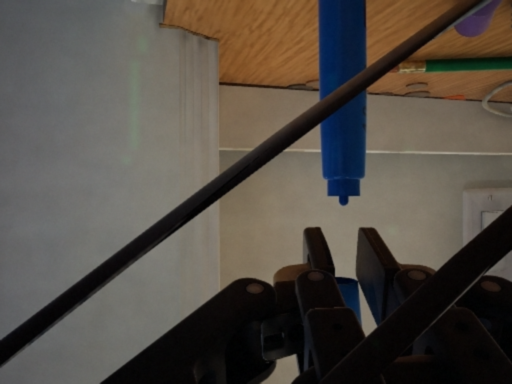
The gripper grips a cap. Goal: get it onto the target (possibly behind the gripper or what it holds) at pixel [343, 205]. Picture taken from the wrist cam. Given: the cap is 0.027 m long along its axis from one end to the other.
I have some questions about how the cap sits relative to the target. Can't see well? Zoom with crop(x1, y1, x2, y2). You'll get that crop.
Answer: crop(270, 180, 410, 320)
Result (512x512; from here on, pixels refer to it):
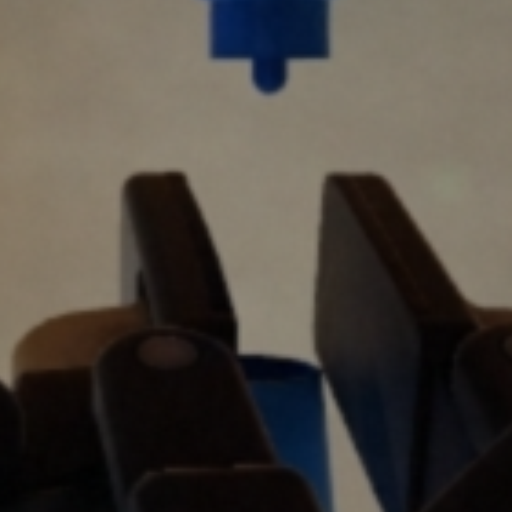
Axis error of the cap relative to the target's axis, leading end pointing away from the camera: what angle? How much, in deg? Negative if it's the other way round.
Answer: 0
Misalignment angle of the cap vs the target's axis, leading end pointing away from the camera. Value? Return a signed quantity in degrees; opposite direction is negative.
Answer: 0
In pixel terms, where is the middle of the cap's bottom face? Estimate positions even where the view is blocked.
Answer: [253, 367]
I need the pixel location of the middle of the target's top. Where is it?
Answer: [270, 91]
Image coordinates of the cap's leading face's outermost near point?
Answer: [253, 382]
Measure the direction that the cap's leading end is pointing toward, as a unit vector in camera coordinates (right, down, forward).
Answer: [-0.01, -1.00, 0.00]
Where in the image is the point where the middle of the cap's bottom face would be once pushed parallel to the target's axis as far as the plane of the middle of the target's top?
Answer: [251, 90]
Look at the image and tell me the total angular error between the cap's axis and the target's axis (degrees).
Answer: 0
